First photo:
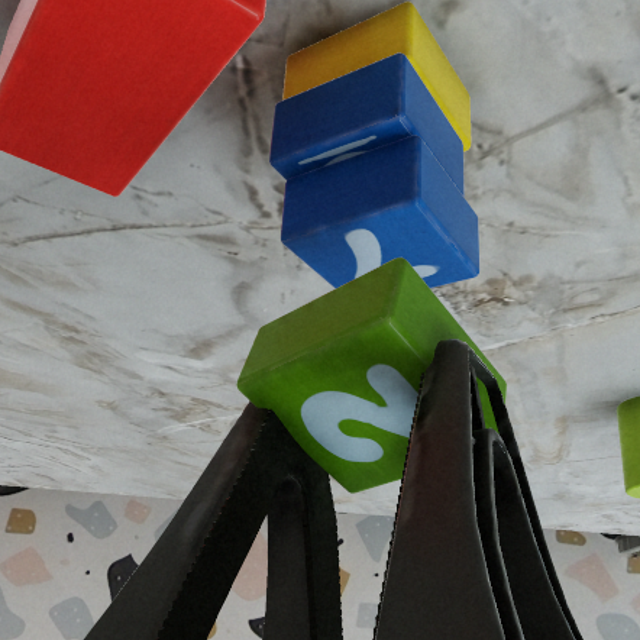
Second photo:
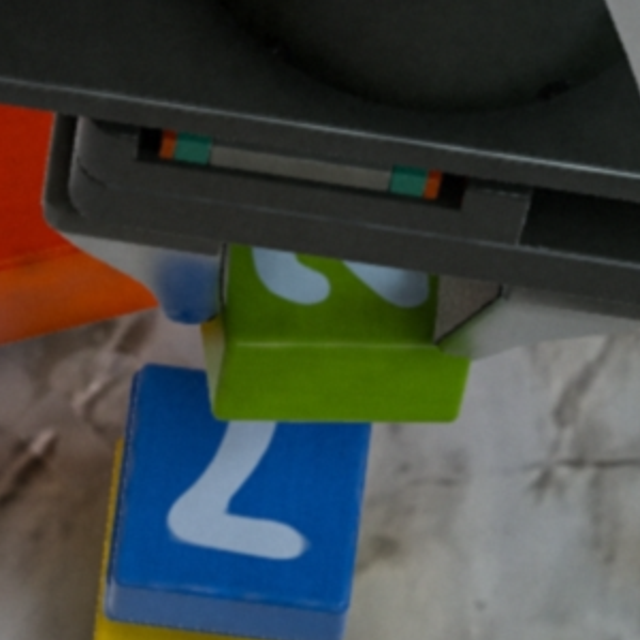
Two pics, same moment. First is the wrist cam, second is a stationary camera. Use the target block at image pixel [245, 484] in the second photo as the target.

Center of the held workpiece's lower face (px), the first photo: (382, 353)
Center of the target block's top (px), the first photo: (382, 261)
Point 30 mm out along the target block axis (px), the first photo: (378, 414)
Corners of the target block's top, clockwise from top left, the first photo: (276, 244), (417, 199), (483, 278), (356, 309)
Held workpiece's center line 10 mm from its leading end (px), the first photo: (370, 399)
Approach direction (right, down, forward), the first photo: [0.05, -0.91, 0.40]
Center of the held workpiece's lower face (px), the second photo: (321, 333)
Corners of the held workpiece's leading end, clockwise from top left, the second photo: (186, 240), (430, 243), (459, 428), (211, 425)
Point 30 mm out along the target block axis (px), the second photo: (257, 399)
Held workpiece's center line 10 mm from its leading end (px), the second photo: (333, 274)
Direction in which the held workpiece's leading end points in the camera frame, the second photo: [-0.12, 0.66, 0.74]
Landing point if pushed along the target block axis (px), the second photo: (310, 404)
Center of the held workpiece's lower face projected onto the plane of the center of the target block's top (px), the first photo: (386, 222)
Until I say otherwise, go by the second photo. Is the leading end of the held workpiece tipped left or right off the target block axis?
Left
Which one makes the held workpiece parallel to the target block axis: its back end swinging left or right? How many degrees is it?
2° left
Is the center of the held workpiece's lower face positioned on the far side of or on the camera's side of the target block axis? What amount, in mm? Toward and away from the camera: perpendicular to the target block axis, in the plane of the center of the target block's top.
11.1 mm to the far side
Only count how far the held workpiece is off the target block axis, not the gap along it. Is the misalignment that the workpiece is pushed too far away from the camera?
Yes
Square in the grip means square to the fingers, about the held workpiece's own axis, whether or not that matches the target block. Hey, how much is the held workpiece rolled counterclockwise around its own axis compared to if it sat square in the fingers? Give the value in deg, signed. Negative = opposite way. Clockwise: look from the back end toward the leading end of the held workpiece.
11
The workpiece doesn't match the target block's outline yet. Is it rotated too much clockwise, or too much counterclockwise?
It's rotated too much counterclockwise.
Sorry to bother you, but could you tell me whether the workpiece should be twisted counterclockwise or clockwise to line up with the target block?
Clockwise
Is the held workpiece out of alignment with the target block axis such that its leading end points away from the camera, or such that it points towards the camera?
Towards
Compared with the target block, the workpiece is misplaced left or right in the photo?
Right
